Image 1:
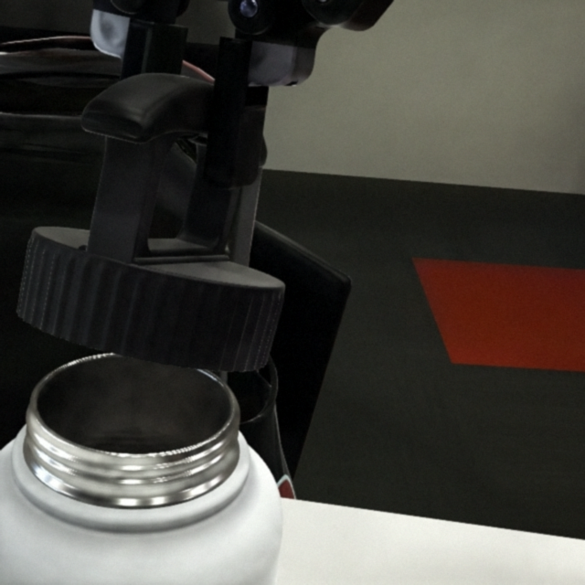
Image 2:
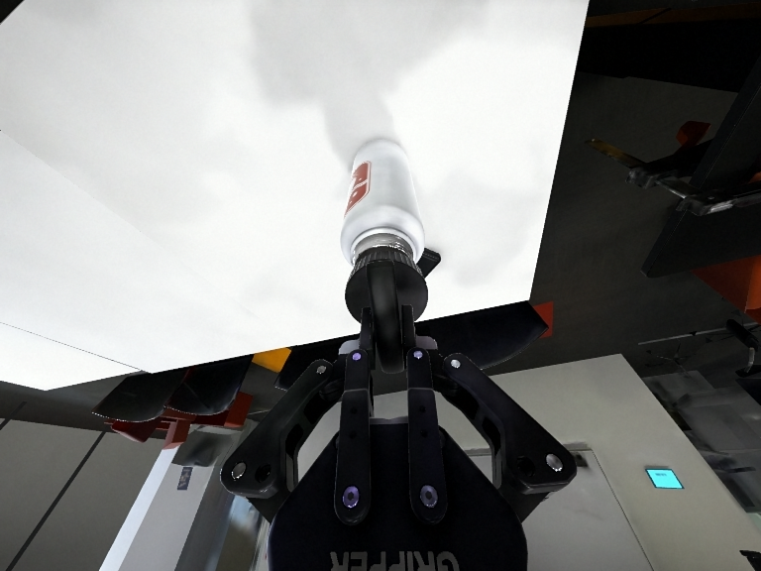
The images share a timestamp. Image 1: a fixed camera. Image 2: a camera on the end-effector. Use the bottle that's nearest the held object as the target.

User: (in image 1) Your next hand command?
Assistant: Tilt the held object's rear end 9° left and 17° to the near side, pivoting on its leading end. Shift the held object 2 mm left and 2 mm to the far side. Then push it straight on.
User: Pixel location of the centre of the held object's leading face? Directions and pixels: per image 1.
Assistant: [143, 336]
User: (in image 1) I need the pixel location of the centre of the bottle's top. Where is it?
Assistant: [134, 399]
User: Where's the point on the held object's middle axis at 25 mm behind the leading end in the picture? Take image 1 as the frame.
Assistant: [163, 246]
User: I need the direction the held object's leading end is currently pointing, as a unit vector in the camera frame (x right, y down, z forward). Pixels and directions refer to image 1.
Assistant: [-0.23, 0.97, 0.11]
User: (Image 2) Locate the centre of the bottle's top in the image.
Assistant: [383, 268]
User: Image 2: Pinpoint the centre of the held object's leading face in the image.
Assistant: [386, 286]
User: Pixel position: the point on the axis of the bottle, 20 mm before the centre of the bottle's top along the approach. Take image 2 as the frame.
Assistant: [383, 284]
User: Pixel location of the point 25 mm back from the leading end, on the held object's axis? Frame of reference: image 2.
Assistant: [386, 301]
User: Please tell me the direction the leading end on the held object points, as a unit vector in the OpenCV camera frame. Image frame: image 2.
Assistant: [0.00, -0.48, 0.88]
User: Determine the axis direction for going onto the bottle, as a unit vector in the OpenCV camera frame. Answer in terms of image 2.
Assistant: [-0.01, -0.75, 0.66]
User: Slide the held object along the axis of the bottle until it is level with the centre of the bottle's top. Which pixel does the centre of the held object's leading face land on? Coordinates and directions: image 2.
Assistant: [385, 269]
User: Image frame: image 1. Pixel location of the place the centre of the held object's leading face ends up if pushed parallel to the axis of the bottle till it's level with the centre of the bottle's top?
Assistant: [140, 403]
